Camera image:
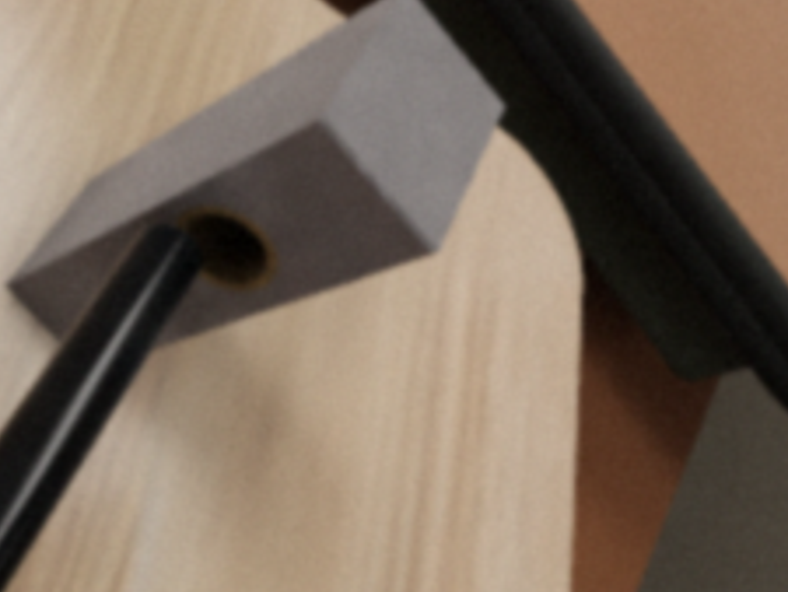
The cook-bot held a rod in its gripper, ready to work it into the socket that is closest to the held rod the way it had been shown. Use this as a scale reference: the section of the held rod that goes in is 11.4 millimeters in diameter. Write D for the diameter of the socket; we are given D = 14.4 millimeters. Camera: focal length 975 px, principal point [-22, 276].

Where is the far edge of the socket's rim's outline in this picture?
[206, 273]
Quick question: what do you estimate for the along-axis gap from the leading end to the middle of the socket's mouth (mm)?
6
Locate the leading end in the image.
[171, 248]
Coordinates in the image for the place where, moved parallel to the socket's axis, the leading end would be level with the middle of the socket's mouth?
[186, 226]
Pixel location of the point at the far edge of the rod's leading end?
[158, 268]
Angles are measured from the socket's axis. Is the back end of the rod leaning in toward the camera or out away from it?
toward
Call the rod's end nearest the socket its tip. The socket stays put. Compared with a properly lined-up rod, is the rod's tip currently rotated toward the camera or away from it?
The tip is rotated 3° away from the camera.
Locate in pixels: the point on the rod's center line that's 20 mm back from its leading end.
[116, 332]
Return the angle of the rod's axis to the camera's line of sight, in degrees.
46
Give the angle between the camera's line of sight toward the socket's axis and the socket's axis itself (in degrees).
48
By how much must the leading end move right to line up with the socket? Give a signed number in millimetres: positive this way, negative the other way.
7
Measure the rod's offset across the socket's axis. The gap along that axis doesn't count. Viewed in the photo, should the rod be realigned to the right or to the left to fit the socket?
Right
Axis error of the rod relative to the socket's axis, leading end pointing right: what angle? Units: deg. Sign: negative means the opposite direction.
-1
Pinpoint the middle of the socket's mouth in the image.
[223, 249]
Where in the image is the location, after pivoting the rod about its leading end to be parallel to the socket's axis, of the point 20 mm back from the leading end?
[112, 334]
